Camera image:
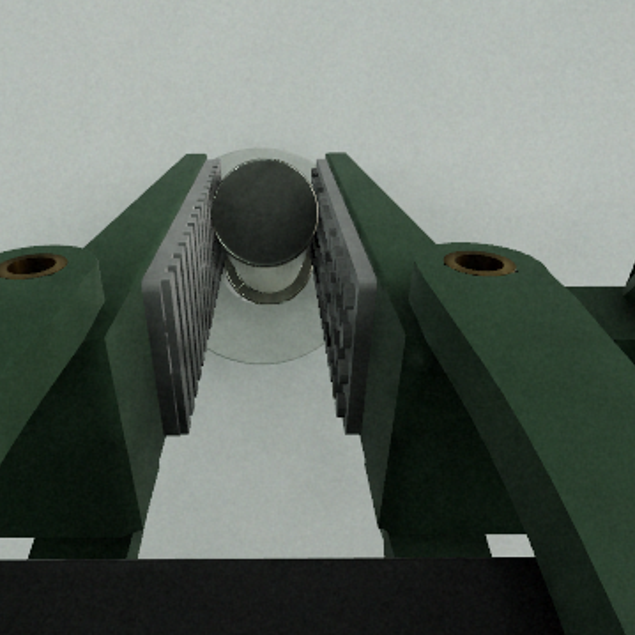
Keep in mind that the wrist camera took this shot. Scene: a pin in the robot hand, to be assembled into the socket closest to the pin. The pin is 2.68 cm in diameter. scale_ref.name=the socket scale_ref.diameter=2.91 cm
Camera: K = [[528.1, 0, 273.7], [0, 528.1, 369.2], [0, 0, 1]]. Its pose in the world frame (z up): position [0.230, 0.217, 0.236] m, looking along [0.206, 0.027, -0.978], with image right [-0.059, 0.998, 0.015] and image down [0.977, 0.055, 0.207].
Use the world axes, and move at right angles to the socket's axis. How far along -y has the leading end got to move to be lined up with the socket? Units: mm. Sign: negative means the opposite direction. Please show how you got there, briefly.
Move right ≈ -2.2 mm, along [-0.06, 1.00, 0.00]
Move toward the bottom of the picture ≈ 0.0 mm, along [1.00, 0.06, 0.00]
y: -2.2 × 1.0 + 0.0 × 0.06 = -2.2 mm
Answer: 2.2
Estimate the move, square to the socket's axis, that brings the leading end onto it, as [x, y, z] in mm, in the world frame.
[0.1, -2.2, 0.0]
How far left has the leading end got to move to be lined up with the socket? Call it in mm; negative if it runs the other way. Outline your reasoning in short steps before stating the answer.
Leading end at x=268, y=261, socket at x=261, y=260
Gap along the axis ≈ 18.1 mm
Pushed straight in, it lands at x=268, y=260
Its miss has a component of 6.7 px right
Scale that way ≈ 2.98 px/mm
Offset = 6.7 / 2.98 = 2.2 mm
Answer: 2.2
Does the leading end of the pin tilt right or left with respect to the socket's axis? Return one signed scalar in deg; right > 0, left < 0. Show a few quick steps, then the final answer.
Leading end at x=268, y=261
50 mm back along its center line: x=266, y=229
If it were straight, that would be at x=269, y=262
The difference has a component of 3.6 px left
At about 4.8 px/mm, that's 3.6 / 4.8 = 0.8 mm
Its back end leans asin(0.8 / 50) = 1° that way, so its leading end points right
Answer: 1
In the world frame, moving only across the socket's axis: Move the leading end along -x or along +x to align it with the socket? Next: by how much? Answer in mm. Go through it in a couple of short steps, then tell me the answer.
Move right ≈ -2.2 mm, along [-0.06, 1.00, 0.00]
Move toward the bottom of the picture ≈ 0.0 mm, along [1.00, 0.06, 0.00]
x: -2.2 × -0.06 + 0.0 × 1.0 = 0.1 mm
Answer: 0.1 mm +x
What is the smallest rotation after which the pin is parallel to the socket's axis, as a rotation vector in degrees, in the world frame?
[-1, 8, 0]
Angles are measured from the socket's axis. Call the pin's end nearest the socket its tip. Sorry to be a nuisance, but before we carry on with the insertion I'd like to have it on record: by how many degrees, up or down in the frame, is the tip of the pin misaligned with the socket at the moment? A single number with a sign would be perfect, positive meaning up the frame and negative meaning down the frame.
-8°
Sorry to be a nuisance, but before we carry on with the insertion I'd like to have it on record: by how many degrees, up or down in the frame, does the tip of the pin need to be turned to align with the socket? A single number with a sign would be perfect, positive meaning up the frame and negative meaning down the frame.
+8°
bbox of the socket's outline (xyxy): [218, 215, 305, 304]
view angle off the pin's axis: 7 degrees
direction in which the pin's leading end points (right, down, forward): [0.00, -0.07, 1.00]
